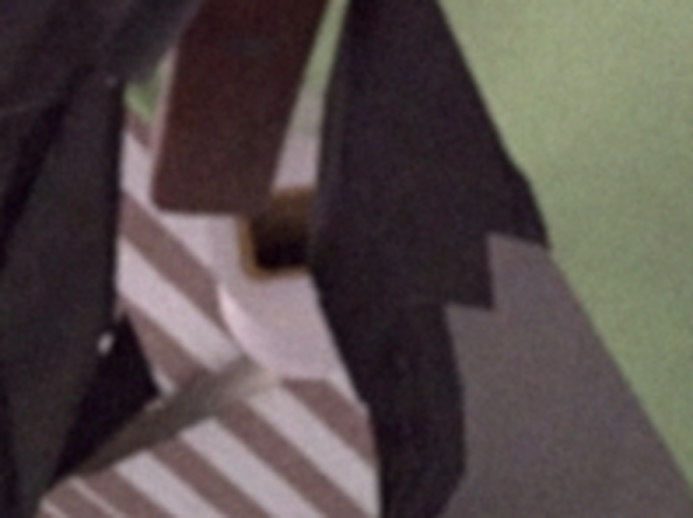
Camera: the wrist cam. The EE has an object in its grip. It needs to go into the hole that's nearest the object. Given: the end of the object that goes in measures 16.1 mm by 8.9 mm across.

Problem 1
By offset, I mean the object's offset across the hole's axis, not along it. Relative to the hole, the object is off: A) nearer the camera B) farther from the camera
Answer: A

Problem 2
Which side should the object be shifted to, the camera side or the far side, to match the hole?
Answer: The far side, 13.8 mm.

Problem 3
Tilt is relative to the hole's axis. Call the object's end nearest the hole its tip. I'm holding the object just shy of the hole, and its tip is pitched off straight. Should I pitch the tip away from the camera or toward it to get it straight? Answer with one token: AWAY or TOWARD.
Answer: TOWARD

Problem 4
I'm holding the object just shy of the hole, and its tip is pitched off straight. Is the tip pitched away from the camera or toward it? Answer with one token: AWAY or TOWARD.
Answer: AWAY

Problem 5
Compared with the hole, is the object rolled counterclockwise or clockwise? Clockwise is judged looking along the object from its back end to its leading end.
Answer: clockwise

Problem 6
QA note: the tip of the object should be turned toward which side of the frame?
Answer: Right

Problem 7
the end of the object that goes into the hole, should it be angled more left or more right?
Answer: right
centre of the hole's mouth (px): [303, 230]
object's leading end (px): [207, 186]
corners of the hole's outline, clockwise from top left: [245, 200], [352, 187], [364, 261], [253, 274]
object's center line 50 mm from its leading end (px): [237, 45]
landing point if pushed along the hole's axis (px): [234, 319]
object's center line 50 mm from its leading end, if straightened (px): [174, 24]
